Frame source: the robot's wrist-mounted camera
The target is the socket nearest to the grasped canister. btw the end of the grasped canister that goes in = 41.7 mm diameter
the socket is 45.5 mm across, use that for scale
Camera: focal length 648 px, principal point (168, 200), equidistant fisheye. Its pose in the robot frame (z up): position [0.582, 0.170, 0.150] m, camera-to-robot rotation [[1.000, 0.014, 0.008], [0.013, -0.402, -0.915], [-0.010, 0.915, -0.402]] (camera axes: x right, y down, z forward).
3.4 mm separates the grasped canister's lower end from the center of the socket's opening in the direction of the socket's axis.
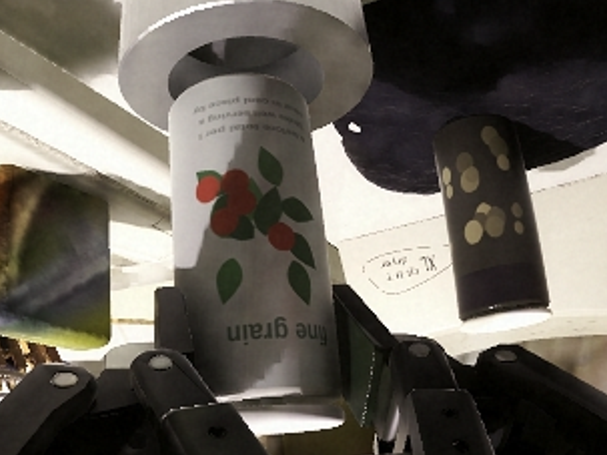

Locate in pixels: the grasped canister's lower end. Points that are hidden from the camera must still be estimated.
(238, 109)

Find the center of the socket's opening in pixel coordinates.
(246, 84)

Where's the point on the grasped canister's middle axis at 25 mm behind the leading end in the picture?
(243, 185)

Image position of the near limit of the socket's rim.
(243, 36)

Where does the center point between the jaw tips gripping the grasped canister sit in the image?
(251, 314)

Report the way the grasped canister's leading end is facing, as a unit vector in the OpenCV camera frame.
[-0.01, -0.91, 0.41]

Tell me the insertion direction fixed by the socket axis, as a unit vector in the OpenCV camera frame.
[0.01, -0.92, 0.40]

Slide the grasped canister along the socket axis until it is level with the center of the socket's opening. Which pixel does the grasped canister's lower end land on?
(237, 100)

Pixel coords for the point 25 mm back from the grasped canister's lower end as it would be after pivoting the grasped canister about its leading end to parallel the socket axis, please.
(241, 186)

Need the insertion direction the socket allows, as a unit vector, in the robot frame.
[0.00, 0.00, -1.00]

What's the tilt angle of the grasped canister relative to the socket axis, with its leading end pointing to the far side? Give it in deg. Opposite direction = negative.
0.5

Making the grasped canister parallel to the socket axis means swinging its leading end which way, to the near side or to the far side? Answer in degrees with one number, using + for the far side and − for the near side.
-0.5

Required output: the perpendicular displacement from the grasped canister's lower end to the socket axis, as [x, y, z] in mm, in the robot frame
[1.7, 8.4, 0.0]

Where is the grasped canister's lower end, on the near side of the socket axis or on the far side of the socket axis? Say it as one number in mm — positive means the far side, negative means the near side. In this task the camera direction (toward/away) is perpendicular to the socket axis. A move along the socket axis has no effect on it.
8.1

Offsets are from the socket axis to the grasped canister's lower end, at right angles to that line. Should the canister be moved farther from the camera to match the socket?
No

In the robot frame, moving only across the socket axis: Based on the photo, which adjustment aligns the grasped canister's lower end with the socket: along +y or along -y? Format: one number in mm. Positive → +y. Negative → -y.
8.4

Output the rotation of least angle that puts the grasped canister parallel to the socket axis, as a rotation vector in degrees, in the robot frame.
[1, -1, 0]

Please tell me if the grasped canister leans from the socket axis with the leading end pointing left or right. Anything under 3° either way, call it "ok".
ok

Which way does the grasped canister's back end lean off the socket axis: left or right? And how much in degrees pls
Right, 1.2°
